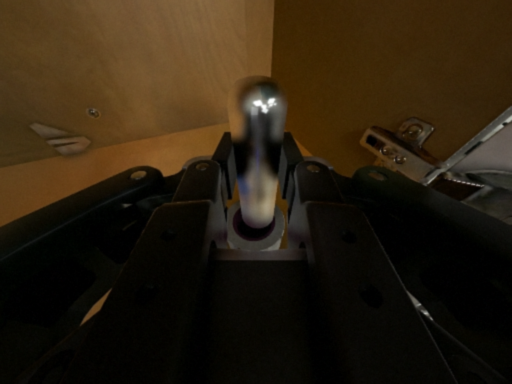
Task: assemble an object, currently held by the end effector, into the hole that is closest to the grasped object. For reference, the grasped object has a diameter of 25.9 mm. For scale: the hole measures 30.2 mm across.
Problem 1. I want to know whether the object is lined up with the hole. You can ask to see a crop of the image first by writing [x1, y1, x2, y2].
[150, 110, 340, 300]
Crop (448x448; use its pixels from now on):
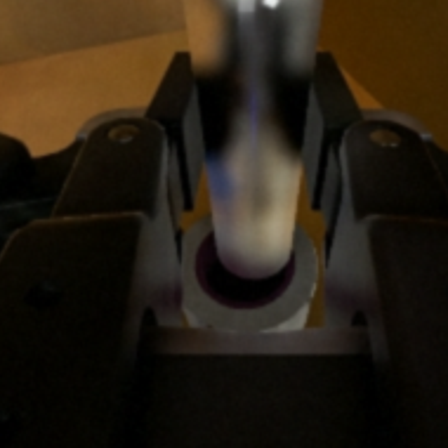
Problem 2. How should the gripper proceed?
Swing the object's top 4° to the near side, pivoting on its lower end. Move the object 3.3 mm left and 3.9 mm to the near side. Then guide it straight in.
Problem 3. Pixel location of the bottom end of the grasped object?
[254, 248]
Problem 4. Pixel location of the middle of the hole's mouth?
[244, 260]
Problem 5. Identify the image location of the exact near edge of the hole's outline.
[245, 302]
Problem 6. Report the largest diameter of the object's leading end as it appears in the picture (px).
73
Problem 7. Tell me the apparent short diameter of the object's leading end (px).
60
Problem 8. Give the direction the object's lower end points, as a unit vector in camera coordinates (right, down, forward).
[0.01, 0.69, 0.73]
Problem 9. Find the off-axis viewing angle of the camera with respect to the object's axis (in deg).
34
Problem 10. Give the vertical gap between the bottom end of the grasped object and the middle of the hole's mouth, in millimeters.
1.1
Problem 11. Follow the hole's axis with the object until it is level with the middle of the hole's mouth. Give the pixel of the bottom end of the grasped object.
[254, 250]
